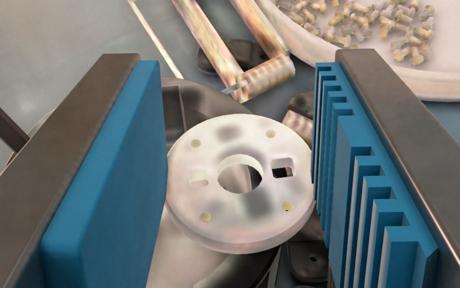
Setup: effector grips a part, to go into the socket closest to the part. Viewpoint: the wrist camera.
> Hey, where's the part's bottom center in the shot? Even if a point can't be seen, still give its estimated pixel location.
[239, 182]

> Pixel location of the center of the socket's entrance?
[140, 191]

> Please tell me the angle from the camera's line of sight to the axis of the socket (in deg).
29 deg

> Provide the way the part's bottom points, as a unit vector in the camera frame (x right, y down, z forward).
[0.03, 0.60, 0.80]

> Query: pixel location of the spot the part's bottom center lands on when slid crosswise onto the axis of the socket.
[138, 183]

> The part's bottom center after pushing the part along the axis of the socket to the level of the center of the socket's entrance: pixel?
[239, 190]

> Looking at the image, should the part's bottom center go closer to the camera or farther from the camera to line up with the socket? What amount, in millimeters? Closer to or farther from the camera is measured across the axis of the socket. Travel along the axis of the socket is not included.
Farther, 3 mm

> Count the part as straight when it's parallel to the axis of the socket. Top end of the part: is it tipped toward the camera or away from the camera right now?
away

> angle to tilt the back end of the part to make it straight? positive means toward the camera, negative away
+5°
